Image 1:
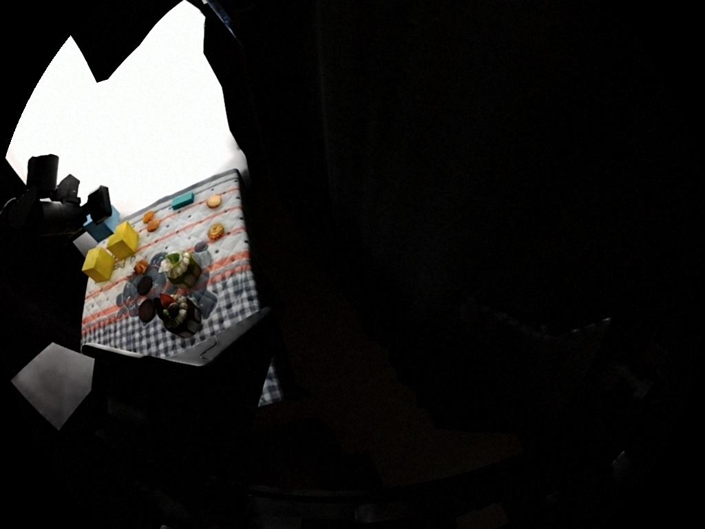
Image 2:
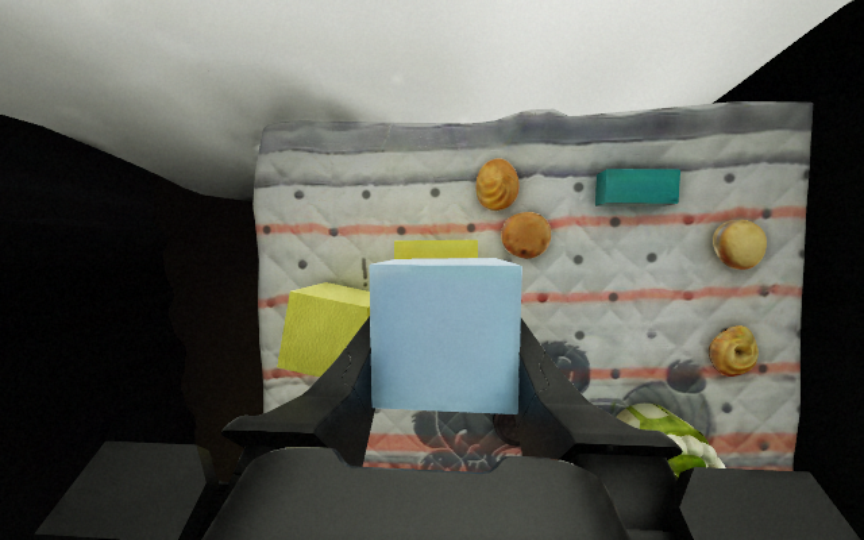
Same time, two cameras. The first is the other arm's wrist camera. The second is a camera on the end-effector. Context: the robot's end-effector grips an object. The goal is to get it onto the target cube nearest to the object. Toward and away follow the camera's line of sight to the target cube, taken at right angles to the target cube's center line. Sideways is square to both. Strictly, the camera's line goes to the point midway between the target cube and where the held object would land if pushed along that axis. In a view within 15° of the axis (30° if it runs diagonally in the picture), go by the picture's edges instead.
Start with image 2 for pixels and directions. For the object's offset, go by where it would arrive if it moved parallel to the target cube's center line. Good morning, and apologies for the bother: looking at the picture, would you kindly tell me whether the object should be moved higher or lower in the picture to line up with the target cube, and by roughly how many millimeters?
Higher, by 13.1 mm
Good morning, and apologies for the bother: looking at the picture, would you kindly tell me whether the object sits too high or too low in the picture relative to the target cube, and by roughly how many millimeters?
Too low, by 13.1 mm
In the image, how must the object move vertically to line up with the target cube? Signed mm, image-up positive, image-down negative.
+13.1 mm
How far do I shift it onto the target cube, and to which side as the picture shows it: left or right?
7.3 mm to the left
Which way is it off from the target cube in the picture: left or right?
Right
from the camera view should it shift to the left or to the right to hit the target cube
to the left
